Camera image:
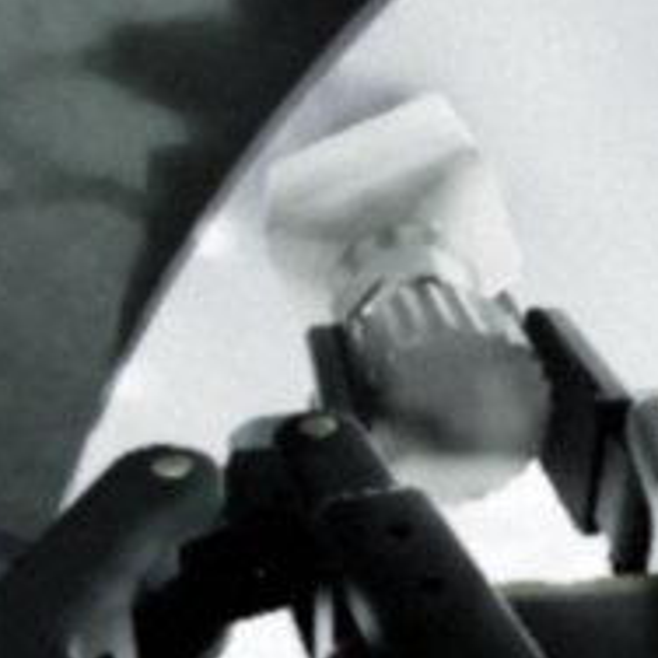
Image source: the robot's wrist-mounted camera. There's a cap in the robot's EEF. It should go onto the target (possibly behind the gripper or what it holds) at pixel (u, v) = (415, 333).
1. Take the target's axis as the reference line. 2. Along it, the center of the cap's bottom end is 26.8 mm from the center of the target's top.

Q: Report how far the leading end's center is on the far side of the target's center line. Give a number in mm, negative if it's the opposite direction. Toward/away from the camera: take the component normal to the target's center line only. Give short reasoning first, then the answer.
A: Leading end at (429, 372), target at (415, 333)
Gap along the axis ≈ 26.8 mm
Pushed straight on, it lands at (411, 312)
Its miss has a component of 20.9 px toward the camera
Scale that way ≈ 4.67 px/mm
Offset = 20.9 / 4.67 = 4.5 mm
Answer: -4.5
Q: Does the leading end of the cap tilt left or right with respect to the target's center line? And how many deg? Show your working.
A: Leading end at (429, 372)
10 mm back along its center line: (441, 398)
If it were straight, that would be at (437, 399)
The difference has a component of 4.2 px right
At about 6.24 px/mm, that's 4.2 / 6.24 = 0.7 mm
Its back end leans asin(0.7 / 10) = 4° that way, so its leading end points left
Answer: left, 4°
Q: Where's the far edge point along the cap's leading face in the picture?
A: (451, 451)
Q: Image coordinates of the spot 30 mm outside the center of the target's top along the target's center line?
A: (435, 404)
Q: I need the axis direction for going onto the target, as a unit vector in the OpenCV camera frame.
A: [0.02, -0.49, 0.87]
